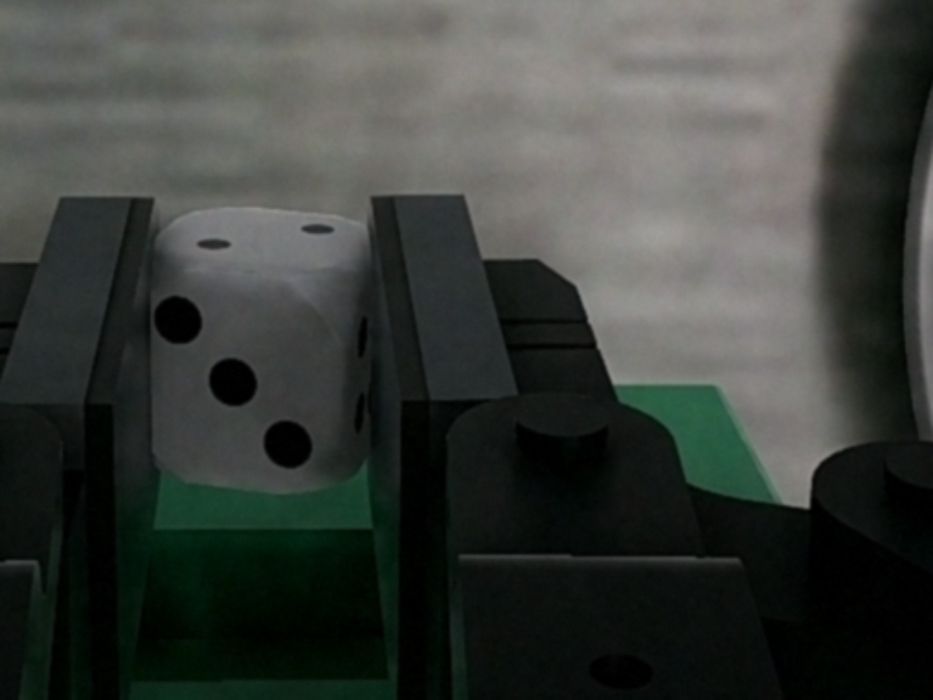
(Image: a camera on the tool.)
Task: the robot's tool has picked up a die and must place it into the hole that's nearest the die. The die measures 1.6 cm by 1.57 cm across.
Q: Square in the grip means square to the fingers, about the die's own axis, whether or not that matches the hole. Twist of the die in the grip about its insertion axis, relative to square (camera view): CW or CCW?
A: CW

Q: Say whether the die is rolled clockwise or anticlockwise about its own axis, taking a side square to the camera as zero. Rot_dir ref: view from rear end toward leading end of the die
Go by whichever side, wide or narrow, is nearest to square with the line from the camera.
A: Clockwise

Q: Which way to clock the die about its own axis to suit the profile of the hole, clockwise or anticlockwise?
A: Anticlockwise

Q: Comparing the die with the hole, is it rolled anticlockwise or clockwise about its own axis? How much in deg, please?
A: 18° clockwise

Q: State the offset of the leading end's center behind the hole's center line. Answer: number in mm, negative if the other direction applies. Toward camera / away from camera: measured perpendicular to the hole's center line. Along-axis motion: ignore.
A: -0.6

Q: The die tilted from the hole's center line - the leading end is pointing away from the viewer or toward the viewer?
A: Toward
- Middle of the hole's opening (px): (261, 599)
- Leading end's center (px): (260, 451)
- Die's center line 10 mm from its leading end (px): (264, 318)
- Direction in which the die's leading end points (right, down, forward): [-0.04, 0.98, 0.18]
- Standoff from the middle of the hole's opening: 12.2 mm
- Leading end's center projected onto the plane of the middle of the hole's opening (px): (256, 603)
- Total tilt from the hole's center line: 4°
